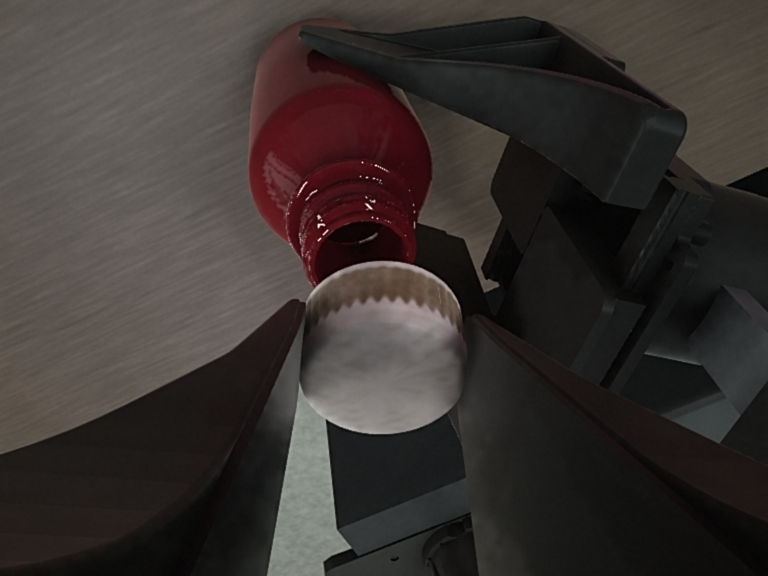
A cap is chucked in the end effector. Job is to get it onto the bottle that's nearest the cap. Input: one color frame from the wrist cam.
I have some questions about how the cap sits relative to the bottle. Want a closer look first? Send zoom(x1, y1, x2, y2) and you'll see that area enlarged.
zoom(190, 110, 560, 480)
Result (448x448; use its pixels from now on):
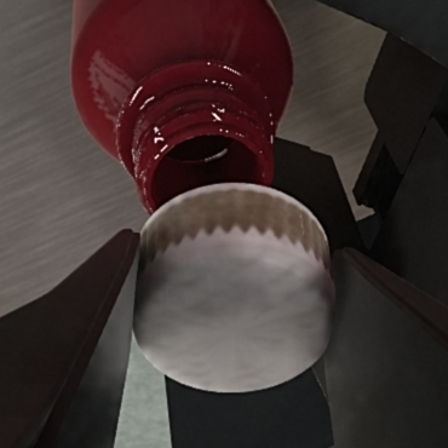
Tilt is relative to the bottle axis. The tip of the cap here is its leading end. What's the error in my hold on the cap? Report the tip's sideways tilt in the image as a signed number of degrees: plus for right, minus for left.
7°
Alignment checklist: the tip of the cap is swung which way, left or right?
right
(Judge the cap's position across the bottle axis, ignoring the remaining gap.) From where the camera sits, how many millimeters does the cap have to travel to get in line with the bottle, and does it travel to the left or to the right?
1 mm, to the left
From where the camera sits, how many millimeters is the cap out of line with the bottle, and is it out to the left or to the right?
1 mm, to the right
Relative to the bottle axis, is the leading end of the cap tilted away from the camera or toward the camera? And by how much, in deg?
Toward, 4 deg
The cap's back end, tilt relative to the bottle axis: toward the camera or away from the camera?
Away
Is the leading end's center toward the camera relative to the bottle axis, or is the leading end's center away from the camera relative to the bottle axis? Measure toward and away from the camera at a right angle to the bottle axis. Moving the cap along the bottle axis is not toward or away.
Toward
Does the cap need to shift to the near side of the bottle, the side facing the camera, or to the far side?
far
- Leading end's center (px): [231, 259]
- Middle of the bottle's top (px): [208, 185]
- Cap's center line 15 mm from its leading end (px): [235, 330]
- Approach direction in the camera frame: [-0.15, -0.55, 0.82]
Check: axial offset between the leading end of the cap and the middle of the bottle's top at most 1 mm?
No
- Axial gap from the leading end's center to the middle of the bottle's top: 29 mm
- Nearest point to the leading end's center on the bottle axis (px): [229, 280]
